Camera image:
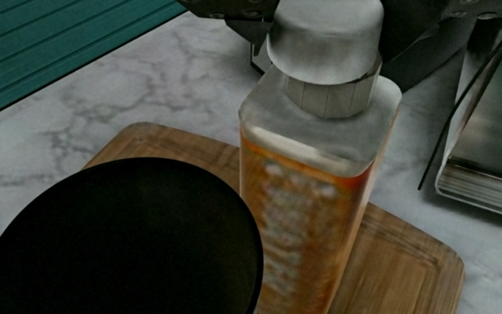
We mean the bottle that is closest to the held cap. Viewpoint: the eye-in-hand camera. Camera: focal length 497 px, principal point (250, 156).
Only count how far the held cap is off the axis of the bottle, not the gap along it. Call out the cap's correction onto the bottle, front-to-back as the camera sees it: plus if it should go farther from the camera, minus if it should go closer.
+2 mm
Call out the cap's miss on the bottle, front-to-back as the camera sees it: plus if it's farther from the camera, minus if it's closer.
-2 mm
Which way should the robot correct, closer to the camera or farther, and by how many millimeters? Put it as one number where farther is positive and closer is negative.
+2 mm
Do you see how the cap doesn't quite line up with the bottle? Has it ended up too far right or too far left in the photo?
It's ended up too far left.
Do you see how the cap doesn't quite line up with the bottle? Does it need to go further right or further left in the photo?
It needs to go further right.
